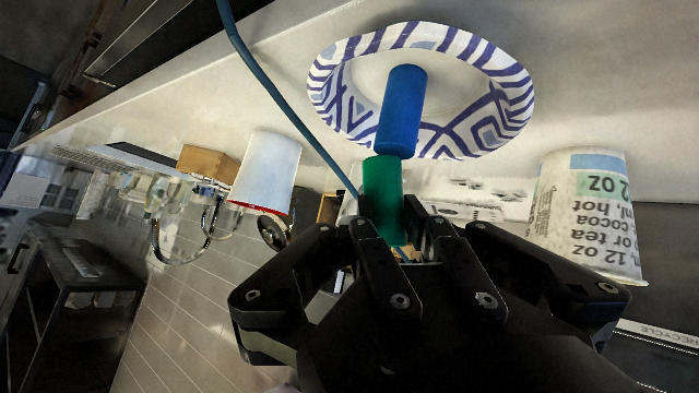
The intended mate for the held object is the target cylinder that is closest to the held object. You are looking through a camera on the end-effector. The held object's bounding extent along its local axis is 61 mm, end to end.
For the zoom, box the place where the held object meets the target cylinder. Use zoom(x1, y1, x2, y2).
zoom(310, 140, 450, 280)
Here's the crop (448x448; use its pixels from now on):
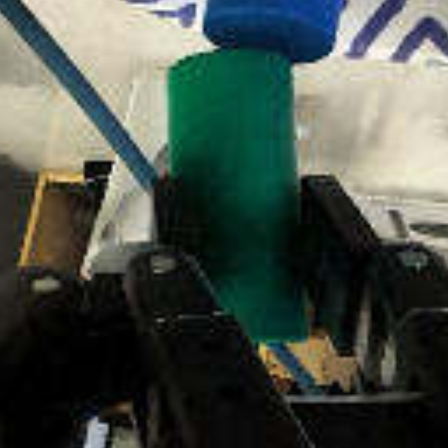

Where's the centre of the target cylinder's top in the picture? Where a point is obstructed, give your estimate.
(266, 41)

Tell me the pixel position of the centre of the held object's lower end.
(228, 69)

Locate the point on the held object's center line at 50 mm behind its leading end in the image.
(238, 292)

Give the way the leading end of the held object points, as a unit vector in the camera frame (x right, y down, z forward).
[-0.02, -0.98, 0.21]

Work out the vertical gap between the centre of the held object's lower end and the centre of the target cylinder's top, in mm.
6 mm

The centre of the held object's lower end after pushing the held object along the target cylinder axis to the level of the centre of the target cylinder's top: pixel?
(233, 45)

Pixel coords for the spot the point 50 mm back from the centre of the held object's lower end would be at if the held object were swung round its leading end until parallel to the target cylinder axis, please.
(183, 287)

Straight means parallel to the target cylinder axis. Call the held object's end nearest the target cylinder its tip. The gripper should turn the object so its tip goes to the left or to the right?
So the tip goes to the right.

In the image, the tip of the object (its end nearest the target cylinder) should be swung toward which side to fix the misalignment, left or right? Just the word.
right

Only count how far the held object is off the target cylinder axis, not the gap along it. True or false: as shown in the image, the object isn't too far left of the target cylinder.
False

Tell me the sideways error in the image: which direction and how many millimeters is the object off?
Left, 7 mm

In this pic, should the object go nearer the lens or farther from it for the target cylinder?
Nearer

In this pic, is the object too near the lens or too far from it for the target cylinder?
Too far

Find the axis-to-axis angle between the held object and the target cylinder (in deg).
13.6°
